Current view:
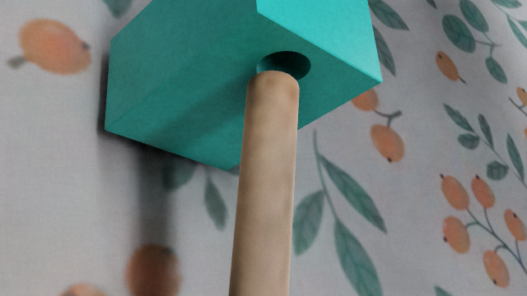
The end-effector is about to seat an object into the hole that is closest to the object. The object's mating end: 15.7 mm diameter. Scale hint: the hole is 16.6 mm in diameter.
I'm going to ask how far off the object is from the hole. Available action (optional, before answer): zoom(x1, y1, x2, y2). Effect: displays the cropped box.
zoom(140, 50, 360, 270)
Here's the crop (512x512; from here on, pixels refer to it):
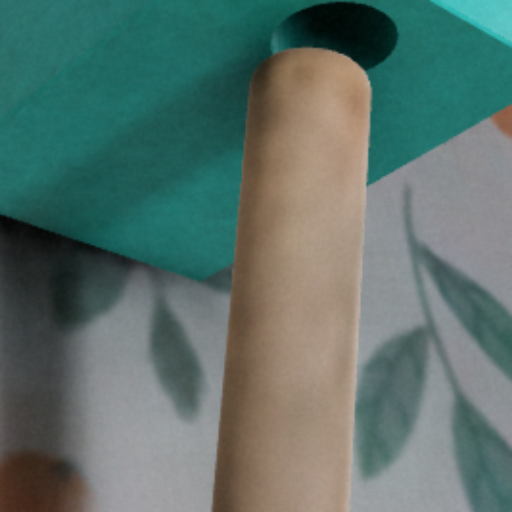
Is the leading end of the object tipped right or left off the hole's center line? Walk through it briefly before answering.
Leading end at [312, 60]
30 mm back along its center line: [297, 275]
If it were straight, that would be at [330, 265]
The difference has a component of 34.4 px left
At about 8.23 px/mm, that's 34.4 / 8.23 = 4.2 mm
Its rear end leans asin(4.2 / 30) = 8° that way, so its leading end points right
=> Right
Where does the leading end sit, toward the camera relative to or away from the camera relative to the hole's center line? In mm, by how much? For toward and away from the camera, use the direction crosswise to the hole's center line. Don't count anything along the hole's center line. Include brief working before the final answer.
Leading end at [312, 60], hole at [334, 41]
Gap along the axis ≈ 1.3 mm
Pushed straight in, it lands at [311, 52]
Its miss has a component of 8.7 px away from the camera
Scale that way ≈ 4.5 px/mm
Offset = 8.7 / 4.5 = 1.9 mm
=> 1.9 mm away
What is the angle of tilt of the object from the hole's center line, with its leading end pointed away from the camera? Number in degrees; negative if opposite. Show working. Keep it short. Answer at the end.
If it were straight, the object would be seen about 55° from end-on
It's seen about 61° from end-on
Its rear end leans 61 - 55 = 6° away from the camera, so its leading end points toward the camera
=> -6
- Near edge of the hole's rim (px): [331, 2]
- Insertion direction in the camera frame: [-0.06, -0.88, 0.48]
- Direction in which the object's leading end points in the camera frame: [0.07, -0.92, 0.38]
